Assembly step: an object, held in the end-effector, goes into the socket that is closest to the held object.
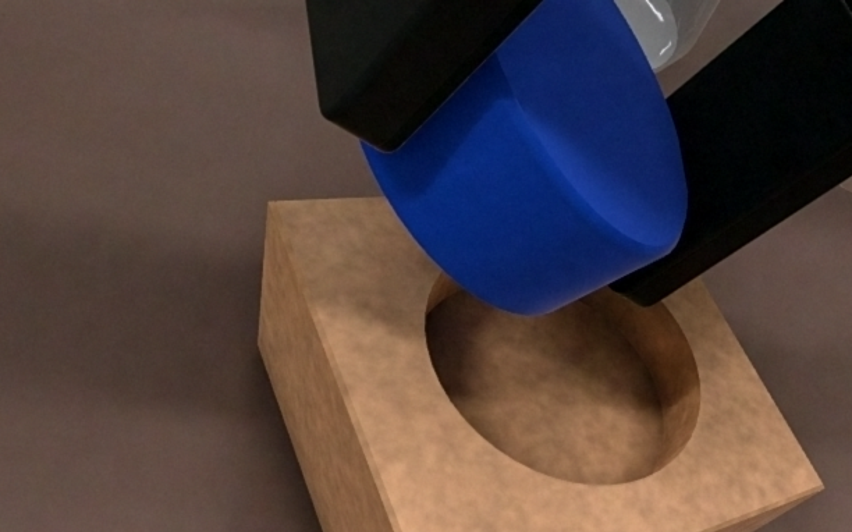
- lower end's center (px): (483, 164)
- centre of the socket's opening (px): (572, 349)
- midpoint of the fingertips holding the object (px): (497, 174)
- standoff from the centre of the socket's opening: 12 mm
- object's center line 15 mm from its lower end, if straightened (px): (527, 49)
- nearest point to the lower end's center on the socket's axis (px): (613, 290)
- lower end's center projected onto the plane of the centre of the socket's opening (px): (456, 235)
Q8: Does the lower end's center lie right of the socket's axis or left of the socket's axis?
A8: left
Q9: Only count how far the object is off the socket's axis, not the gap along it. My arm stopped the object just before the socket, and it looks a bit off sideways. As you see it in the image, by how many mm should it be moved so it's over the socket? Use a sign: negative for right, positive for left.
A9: -20 mm
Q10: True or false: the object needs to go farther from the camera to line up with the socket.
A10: False
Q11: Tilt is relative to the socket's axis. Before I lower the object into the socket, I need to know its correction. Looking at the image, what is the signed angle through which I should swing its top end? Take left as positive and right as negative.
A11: 27.4°
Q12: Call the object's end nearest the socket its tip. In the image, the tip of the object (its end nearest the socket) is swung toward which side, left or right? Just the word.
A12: left
